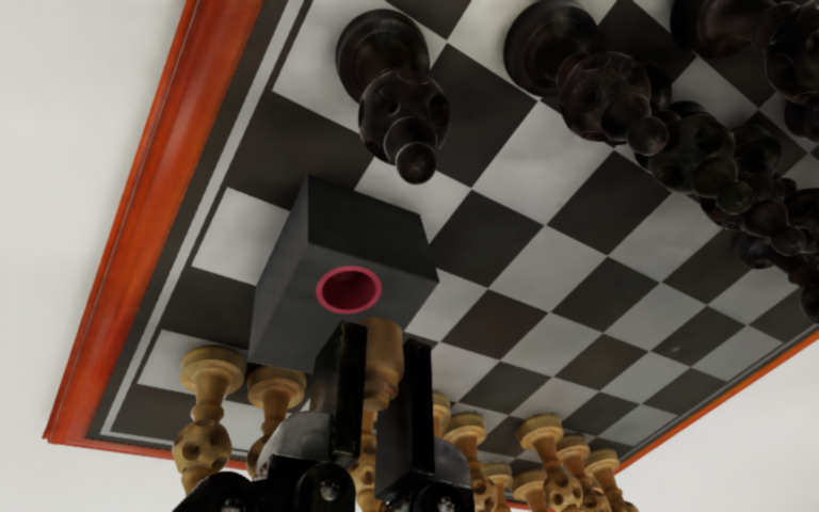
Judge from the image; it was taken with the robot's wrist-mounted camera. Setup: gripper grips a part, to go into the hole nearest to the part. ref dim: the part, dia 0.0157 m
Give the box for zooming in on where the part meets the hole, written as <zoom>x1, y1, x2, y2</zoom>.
<zoom>260, 220, 480, 440</zoom>
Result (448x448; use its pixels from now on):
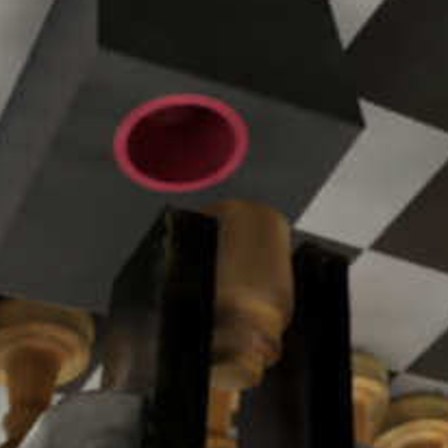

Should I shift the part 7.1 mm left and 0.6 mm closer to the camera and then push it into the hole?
Not yet. Swing the part's rear end 9° right and 7° closer to the camera, pivoting on its leading end. Then make that move, and push it straight in.
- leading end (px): (239, 226)
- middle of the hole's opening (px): (181, 145)
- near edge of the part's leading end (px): (235, 196)
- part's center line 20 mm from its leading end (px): (233, 353)
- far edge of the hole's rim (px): (186, 183)
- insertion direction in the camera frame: [-0.15, -0.64, 0.76]
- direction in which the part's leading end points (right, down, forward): [-0.01, -0.73, 0.68]

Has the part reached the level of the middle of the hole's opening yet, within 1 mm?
no
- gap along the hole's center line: 17.6 mm
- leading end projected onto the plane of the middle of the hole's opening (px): (227, 142)
